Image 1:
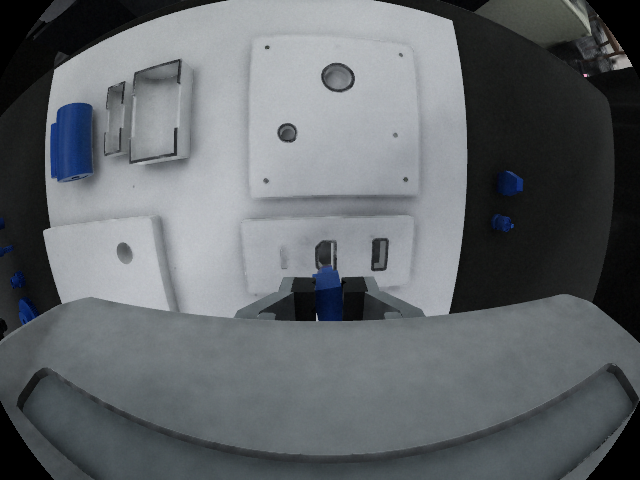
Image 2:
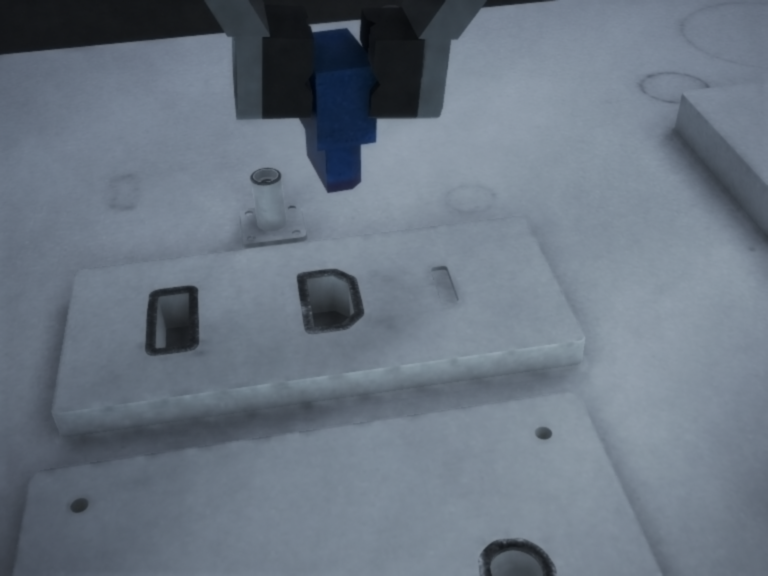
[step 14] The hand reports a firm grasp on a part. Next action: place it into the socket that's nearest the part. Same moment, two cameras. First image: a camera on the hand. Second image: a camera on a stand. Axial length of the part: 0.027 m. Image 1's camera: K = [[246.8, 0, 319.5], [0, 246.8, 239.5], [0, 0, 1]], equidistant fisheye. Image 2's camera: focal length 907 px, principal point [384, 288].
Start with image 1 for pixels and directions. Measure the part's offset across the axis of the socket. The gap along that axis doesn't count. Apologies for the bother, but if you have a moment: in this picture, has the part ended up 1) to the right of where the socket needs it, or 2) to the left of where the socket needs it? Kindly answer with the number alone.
2

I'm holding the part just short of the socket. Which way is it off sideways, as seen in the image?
Left.

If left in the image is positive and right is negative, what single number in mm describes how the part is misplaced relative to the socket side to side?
+4.0 mm

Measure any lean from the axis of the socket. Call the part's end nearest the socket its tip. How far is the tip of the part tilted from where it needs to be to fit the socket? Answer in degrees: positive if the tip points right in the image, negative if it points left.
+2.2°

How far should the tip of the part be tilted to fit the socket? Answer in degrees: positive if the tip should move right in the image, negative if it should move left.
-2.2°

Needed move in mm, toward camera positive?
1.1 mm

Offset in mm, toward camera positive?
-1.1 mm

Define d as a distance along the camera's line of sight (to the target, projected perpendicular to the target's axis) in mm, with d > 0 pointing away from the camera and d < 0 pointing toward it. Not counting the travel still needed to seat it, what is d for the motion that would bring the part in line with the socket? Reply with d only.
-1.1
